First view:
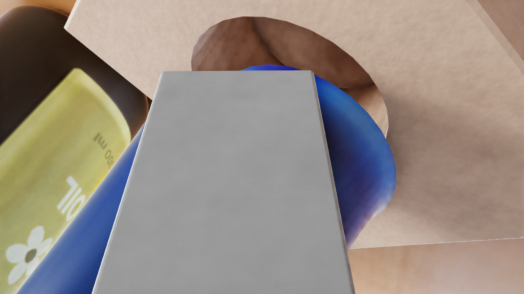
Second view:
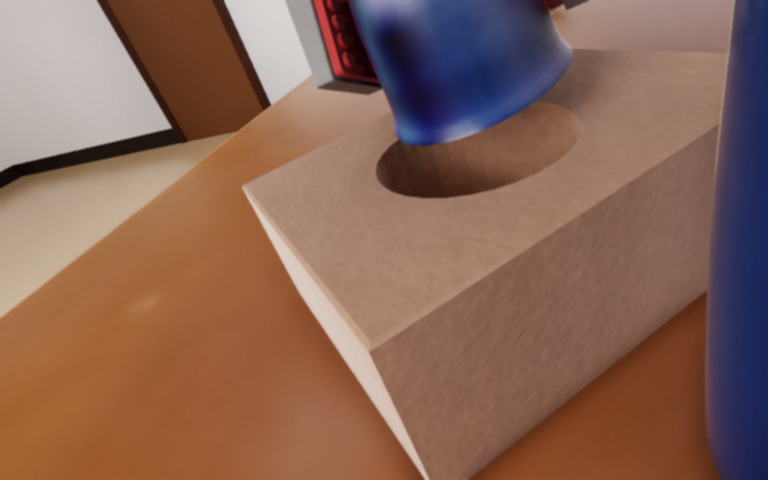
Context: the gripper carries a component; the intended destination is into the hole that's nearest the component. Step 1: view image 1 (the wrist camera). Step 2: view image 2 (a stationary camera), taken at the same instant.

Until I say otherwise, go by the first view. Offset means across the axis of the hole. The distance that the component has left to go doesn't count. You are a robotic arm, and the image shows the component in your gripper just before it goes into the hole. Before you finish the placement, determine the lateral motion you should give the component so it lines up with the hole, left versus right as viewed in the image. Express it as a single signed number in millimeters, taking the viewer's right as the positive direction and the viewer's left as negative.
-7 mm
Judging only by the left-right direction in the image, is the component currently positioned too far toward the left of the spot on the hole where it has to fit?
No
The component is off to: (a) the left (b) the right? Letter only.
b
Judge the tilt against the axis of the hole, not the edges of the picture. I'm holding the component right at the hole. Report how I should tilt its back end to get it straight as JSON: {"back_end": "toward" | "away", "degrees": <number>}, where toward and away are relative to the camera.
{"back_end": "away", "degrees": 7.3}
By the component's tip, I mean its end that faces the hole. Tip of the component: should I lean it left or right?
Left.
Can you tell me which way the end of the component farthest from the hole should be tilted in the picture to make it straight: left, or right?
Right
